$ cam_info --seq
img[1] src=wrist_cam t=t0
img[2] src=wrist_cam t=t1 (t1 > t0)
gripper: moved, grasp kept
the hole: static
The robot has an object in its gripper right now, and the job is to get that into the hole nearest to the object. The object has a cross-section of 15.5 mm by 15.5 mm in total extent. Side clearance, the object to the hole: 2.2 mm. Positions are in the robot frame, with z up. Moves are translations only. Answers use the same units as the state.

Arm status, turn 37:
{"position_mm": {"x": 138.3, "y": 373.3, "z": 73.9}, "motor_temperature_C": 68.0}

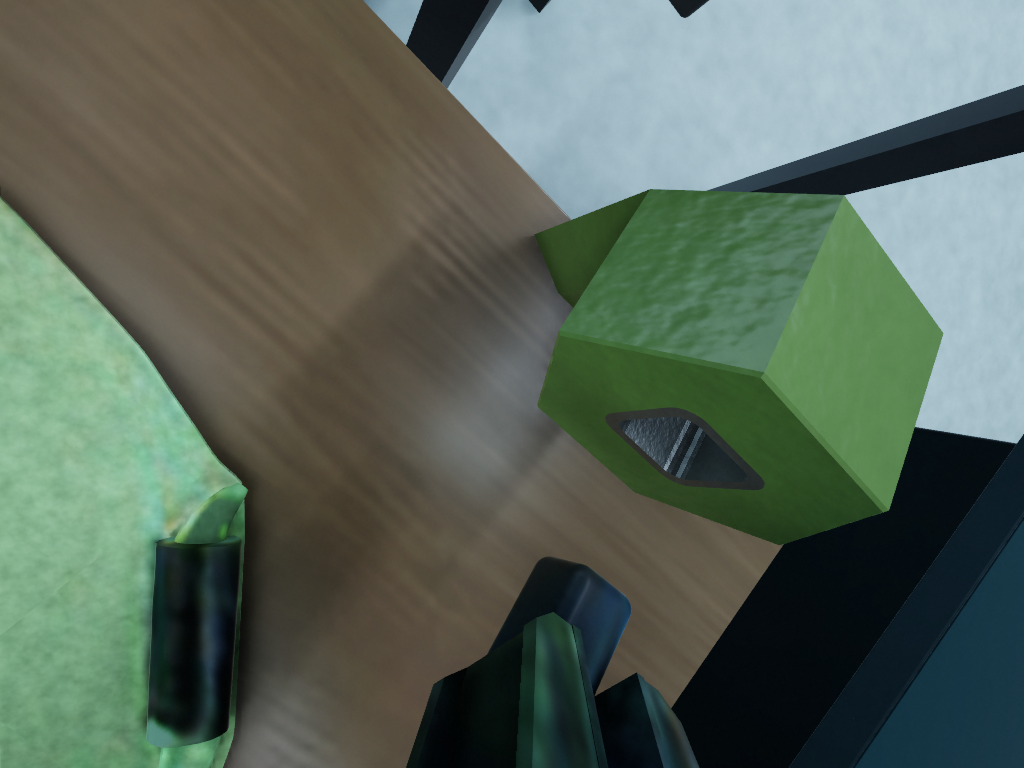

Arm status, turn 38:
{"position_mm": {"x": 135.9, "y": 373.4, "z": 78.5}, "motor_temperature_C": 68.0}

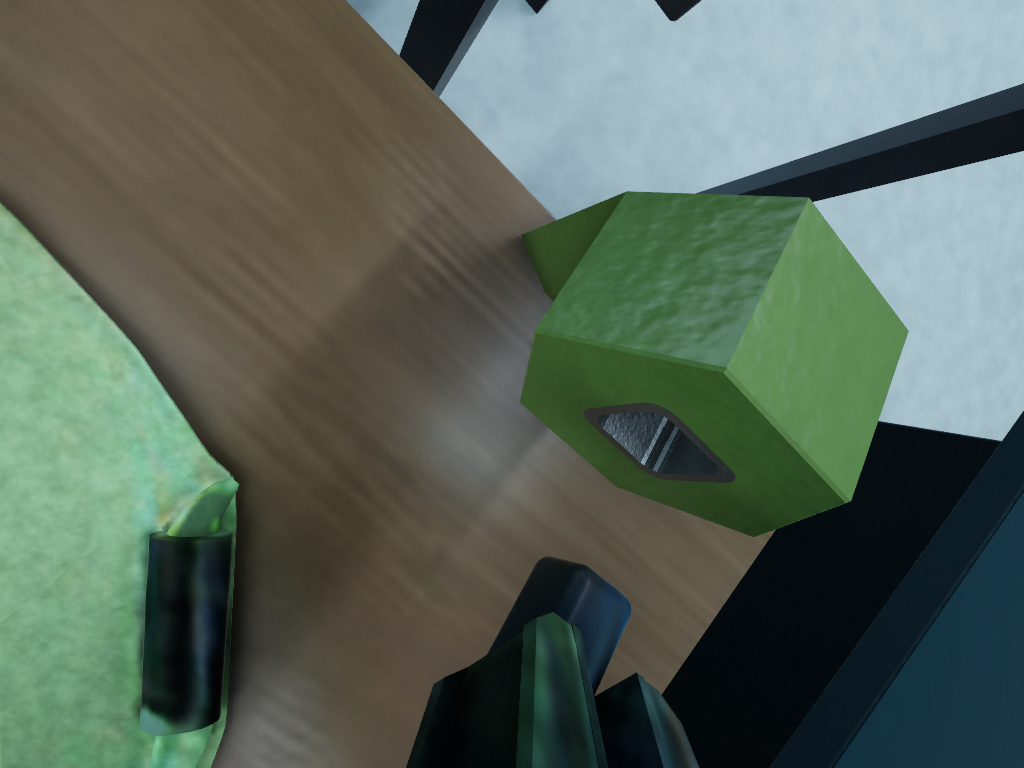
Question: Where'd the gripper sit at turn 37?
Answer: {"x": 138.3, "y": 373.3, "z": 73.9}
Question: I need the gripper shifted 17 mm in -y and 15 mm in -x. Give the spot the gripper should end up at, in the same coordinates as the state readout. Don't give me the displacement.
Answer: {"x": 120.9, "y": 356.4, "z": 78.5}
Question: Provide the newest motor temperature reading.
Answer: 68.0 C
